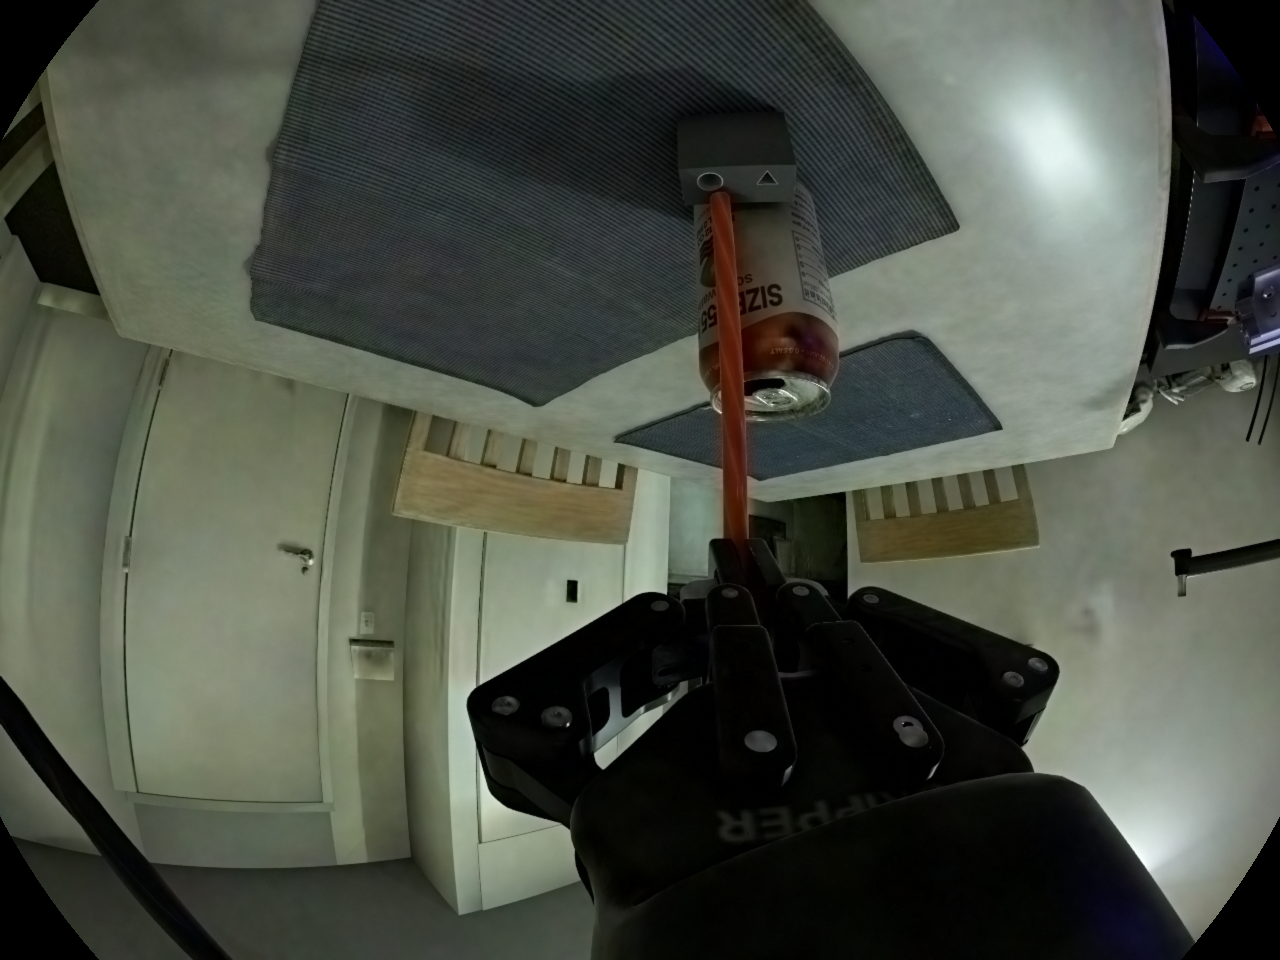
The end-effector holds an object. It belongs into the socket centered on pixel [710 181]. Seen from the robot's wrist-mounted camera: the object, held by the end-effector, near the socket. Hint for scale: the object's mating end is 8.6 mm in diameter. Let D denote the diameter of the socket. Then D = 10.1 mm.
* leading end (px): (719,197)
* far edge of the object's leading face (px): (720,203)
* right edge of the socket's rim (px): (721,181)
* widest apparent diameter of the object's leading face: 20 px
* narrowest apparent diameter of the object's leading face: 12 px
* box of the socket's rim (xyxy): [698, 173, 721, 189]
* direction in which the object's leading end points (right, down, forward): [0.01, -0.99, 0.15]
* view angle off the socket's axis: 43 deg
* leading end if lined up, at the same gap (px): (710,184)
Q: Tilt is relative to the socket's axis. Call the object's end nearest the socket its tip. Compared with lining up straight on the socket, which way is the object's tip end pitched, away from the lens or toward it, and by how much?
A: Toward the lens, 5°
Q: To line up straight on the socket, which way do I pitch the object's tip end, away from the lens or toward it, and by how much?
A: Away from the lens, 5°
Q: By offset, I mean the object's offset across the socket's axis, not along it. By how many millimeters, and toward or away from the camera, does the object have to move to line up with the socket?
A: 8 mm toward the camera.
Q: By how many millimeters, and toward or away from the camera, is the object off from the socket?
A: 8 mm away from the camera.
